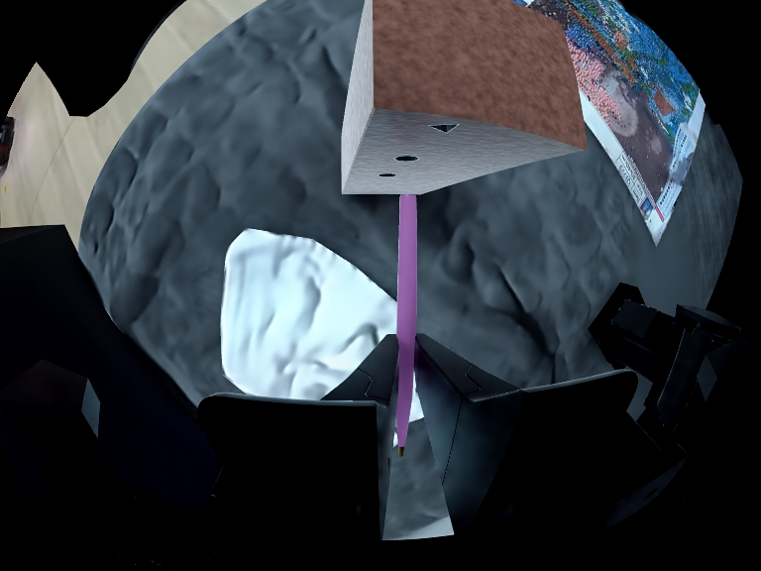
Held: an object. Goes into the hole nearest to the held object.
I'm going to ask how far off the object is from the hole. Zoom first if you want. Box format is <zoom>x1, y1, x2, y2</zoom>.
<zoom>320, 120, 470, 270</zoom>
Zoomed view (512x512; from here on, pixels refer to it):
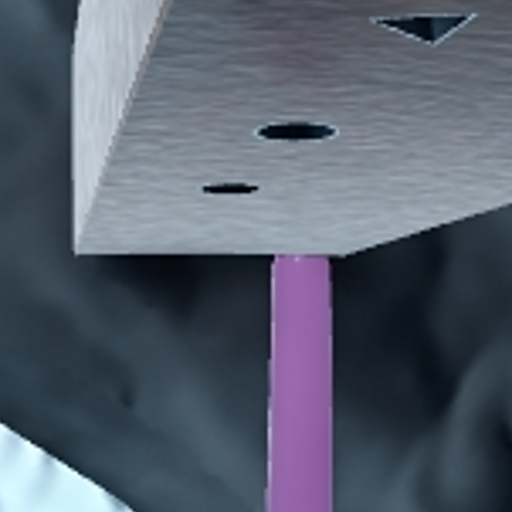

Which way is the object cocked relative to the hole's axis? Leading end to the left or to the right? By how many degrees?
right, 1°

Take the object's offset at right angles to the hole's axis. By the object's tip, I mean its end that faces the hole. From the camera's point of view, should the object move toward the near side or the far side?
Toward the near side.
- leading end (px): (301, 255)
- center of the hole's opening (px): (296, 132)
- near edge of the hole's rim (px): (296, 122)
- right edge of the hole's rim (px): (335, 132)
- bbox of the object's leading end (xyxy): [272, 255, 329, 256]
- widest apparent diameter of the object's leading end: 57 px
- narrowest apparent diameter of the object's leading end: 1 px
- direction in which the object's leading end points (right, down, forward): [-0.01, -0.95, -0.31]
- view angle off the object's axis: 90°

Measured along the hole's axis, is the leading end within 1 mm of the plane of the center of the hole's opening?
no
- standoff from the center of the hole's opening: 0.0113 m
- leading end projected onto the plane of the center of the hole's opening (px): (299, 140)
